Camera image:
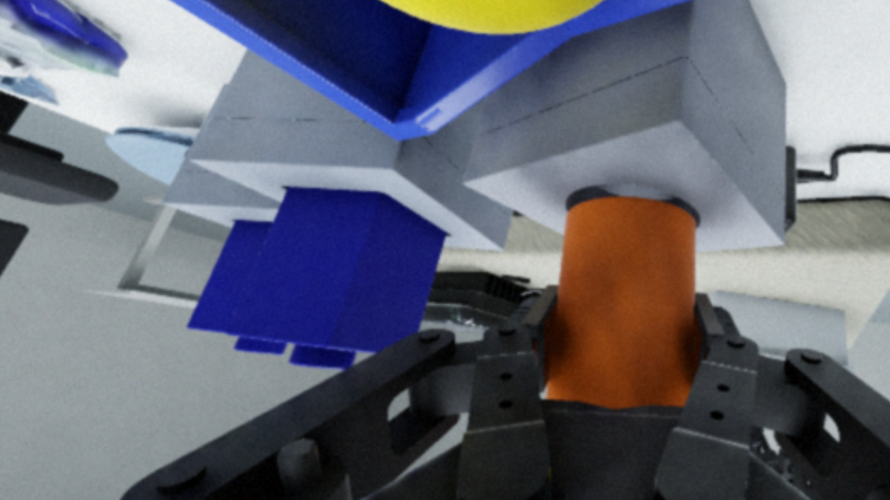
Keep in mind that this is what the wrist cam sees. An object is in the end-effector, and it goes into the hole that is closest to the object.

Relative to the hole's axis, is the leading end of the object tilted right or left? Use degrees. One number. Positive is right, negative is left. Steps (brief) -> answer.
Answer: Leading end at (631, 222)
50 mm back along its center line: (622, 360)
If it were straight, that would be at (612, 359)
The difference has a component of 10.8 px right
At about 2.95 px/mm, that's 10.8 / 2.95 = 3.7 mm
Its rear end leans asin(3.7 / 50) = 4° that way, so its leading end points left
Answer: -4

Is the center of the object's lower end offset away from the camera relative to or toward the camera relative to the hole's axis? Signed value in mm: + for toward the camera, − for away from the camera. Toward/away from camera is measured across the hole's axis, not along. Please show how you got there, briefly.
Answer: Leading end at (631, 222), hole at (632, 216)
Gap along the axis ≈ 4.7 mm
Pushed straight in, it lands at (632, 211)
Its miss has a component of 4.9 px toward the camera
Scale that way ≈ 1.01 px/mm
Offset = 4.9 / 1.01 = 4.9 mm
Answer: +4.9

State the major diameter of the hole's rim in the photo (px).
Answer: 136 px

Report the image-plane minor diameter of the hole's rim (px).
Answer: 53 px

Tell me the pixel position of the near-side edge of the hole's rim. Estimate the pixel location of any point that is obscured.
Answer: (636, 186)

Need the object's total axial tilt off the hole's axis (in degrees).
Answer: 4°
